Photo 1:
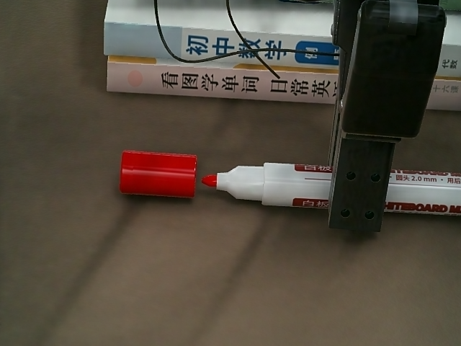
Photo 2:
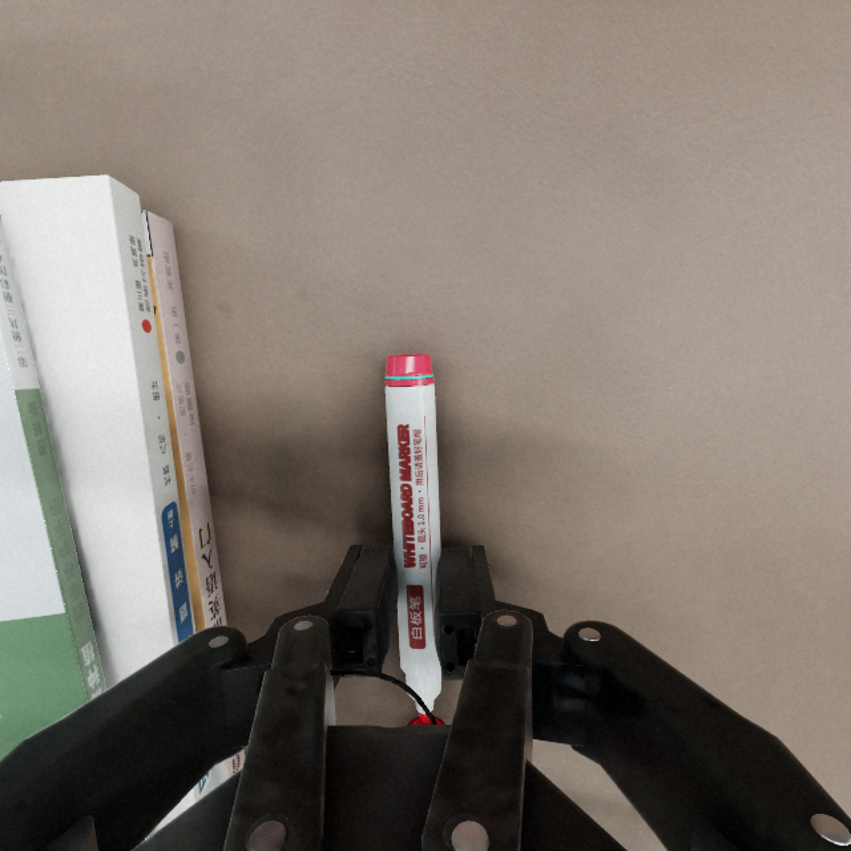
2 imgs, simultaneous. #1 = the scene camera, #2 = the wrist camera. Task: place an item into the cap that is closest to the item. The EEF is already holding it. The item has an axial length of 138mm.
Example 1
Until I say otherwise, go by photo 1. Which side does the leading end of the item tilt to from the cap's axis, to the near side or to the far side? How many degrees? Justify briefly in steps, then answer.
If it were straight, the item would be seen about 90° from end-on
It's seen about 89° from end-on
Its tail end leans 90 - 89 = 1° to the near side, so its leading end points to the far side
So: Far side, 1°

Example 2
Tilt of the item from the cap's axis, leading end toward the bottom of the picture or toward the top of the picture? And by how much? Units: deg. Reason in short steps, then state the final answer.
Leading end at x=201, y=180
50 mm back along its center line: x=329, y=187
If it were straight, that would be at x=329, y=188
The difference has a component of 1.4 px toward the top of the picture
At about 2.56 px/mm, that's 1.4 / 2.56 = 0.5 mm
Its tail end leans asin(0.5 / 50) = 1° that way, so its leading end points toward the bottom of the picture
So: Down, 1°
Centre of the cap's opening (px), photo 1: x=195, y=176
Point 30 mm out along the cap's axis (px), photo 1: x=272, y=181
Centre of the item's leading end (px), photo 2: x=425, y=721
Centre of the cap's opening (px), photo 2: x=426, y=730
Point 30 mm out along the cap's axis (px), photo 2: x=422, y=657
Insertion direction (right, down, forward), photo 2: [0.04, 0.99, 0.15]
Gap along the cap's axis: 2.4 mm
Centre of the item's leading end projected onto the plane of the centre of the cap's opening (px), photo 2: x=425, y=727
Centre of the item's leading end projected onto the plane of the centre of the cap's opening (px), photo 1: x=195, y=179
